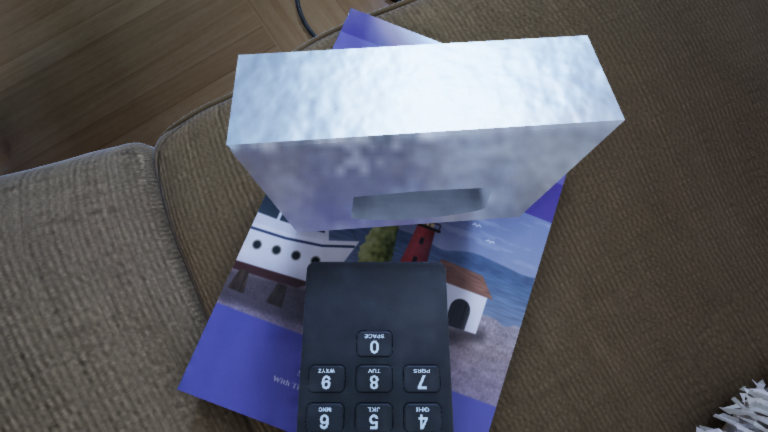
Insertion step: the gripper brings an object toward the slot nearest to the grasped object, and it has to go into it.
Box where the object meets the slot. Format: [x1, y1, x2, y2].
[210, 72, 570, 432]
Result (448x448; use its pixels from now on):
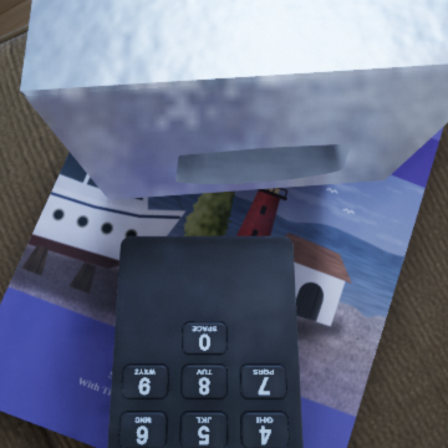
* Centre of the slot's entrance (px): [261, 167]
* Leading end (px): [207, 238]
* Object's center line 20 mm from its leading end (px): [207, 314]
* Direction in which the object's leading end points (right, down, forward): [0.00, -0.96, 0.27]
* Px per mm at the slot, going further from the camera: 1.4
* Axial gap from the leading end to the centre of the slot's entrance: 18 mm
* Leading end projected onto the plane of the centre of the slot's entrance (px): [203, 179]
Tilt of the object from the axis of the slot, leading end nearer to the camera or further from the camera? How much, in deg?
6° nearer
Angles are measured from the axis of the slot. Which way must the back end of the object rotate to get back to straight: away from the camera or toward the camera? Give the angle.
Toward the camera, 6°
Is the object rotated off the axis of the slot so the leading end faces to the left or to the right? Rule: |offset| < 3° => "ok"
Right
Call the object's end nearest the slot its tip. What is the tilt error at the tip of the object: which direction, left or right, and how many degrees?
Right, 5°
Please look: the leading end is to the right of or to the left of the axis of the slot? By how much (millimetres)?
17 mm left
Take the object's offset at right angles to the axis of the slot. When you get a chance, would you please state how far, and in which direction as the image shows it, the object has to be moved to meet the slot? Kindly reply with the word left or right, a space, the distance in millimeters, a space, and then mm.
right 17 mm
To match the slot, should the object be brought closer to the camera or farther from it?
Closer
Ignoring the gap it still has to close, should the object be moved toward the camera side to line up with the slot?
Yes
